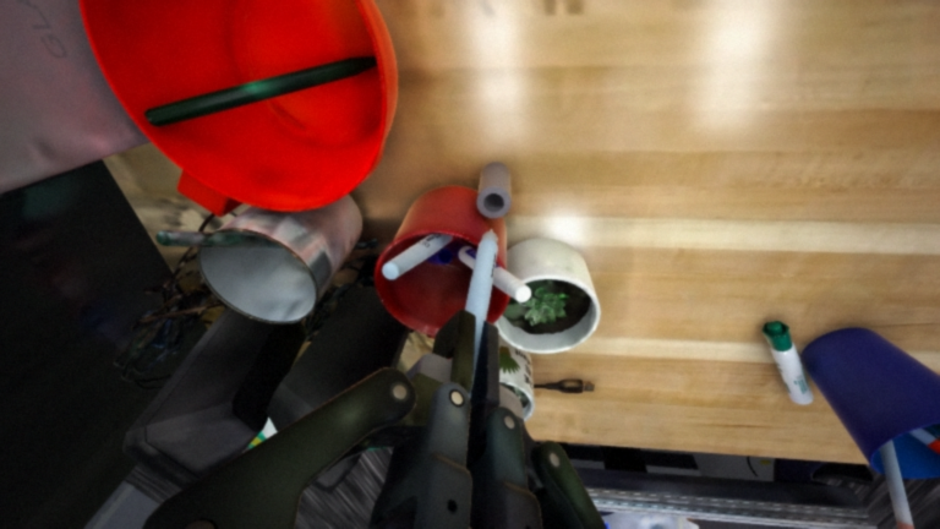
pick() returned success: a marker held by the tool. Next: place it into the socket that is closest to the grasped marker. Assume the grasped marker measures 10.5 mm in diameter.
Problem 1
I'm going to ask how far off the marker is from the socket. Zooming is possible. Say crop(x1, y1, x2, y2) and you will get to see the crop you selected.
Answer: crop(420, 160, 550, 290)
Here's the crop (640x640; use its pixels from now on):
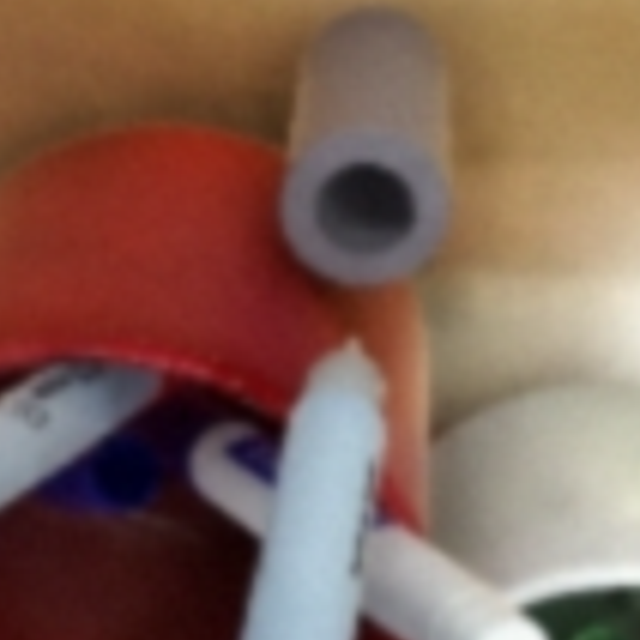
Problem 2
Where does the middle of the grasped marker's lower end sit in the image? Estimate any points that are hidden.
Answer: [353, 341]
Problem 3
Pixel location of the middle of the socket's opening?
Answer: [364, 210]
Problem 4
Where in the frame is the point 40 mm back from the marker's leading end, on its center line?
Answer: [306, 595]
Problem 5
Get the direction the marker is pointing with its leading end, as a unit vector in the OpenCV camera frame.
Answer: [0.16, -0.69, 0.71]
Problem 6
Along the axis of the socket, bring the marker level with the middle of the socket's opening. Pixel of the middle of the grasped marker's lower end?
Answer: [362, 210]
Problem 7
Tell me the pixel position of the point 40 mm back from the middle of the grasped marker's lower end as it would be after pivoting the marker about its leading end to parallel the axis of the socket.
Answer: [339, 547]
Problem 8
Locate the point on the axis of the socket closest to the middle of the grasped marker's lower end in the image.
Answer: [356, 341]
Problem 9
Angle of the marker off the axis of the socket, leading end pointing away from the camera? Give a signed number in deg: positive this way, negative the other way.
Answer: -9
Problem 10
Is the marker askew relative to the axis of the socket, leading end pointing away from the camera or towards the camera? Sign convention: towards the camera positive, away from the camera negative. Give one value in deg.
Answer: 9
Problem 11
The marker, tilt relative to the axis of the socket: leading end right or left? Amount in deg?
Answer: Right, 4°
